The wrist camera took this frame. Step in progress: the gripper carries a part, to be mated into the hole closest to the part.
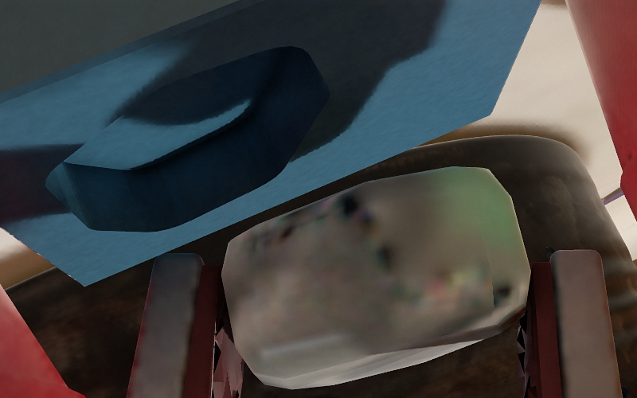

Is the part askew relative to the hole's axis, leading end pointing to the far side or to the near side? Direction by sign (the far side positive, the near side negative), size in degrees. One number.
-0.1
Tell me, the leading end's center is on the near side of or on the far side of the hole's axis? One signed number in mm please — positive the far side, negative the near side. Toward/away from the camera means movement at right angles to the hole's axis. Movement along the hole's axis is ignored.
-1.4
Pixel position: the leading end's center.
(361, 222)
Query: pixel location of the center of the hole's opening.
(203, 156)
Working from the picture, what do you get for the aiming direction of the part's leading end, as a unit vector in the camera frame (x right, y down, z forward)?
[-0.23, -0.96, 0.19]
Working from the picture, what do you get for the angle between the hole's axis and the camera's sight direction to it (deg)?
69.8°
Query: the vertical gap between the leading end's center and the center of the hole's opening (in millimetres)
16.2 mm
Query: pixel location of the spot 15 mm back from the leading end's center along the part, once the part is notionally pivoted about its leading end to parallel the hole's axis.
(413, 335)
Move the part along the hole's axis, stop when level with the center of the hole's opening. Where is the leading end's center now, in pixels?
(307, 106)
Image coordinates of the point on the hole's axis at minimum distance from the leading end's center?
(254, 273)
